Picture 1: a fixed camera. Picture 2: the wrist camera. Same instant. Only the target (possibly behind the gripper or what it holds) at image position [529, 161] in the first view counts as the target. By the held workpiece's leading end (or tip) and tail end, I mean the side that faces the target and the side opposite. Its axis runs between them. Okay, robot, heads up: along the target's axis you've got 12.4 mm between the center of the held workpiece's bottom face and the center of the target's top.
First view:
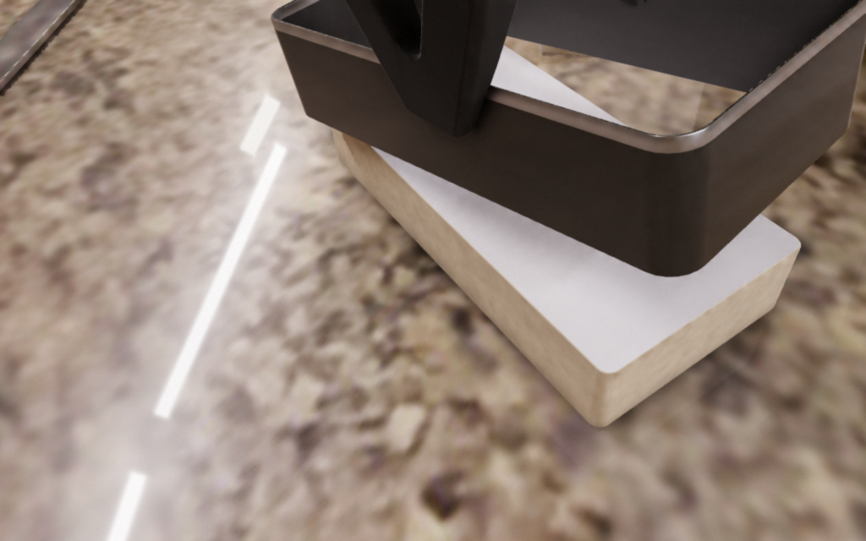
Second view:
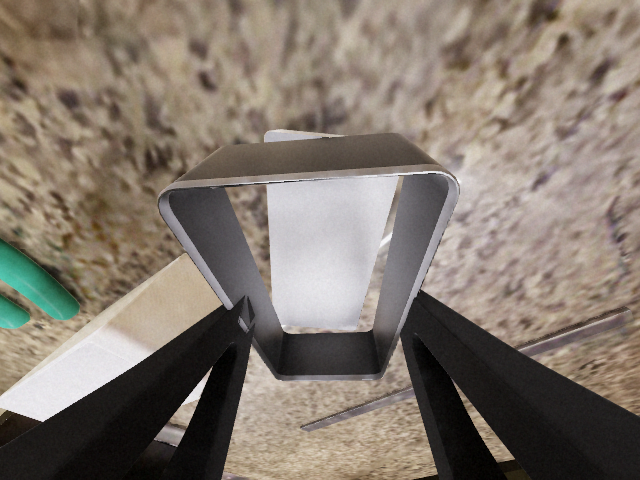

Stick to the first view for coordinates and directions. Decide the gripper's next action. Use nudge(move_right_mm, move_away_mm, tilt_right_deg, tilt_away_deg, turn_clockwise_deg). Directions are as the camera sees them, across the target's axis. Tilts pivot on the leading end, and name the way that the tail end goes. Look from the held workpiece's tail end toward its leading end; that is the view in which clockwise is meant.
nudge(-0.2, 0.1, 8, -6, 9)
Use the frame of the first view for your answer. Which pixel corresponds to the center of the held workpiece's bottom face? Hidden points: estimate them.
[531, 114]
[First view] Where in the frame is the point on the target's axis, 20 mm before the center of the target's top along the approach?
[531, 82]
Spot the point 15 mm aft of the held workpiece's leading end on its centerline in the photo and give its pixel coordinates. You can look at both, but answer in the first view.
[522, 45]
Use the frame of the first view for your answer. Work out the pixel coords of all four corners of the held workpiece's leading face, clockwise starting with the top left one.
[296, 112], [453, 22], [862, 118], [681, 289]
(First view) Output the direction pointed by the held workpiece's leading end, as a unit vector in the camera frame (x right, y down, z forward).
[0.21, 0.74, 0.64]
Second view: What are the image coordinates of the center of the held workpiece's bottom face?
[321, 275]
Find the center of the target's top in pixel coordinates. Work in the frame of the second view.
[322, 258]
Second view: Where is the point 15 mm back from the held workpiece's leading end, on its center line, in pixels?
[321, 308]
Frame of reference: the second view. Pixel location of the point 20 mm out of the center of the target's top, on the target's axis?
[321, 289]
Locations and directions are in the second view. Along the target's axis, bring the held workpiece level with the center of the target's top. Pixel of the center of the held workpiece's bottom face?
[322, 258]
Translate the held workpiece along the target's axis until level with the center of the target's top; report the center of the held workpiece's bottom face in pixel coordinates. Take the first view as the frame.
[530, 161]
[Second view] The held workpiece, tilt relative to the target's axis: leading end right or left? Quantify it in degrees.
1° left
